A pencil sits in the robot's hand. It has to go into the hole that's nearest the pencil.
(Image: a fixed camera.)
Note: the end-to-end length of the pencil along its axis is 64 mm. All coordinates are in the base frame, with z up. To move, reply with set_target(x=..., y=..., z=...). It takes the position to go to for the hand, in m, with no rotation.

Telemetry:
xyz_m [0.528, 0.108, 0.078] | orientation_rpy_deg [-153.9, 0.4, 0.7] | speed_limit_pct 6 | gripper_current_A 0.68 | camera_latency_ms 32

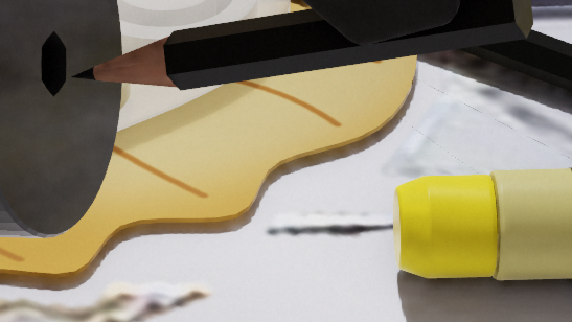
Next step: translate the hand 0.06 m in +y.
set_target(x=0.528, y=0.168, z=0.078)
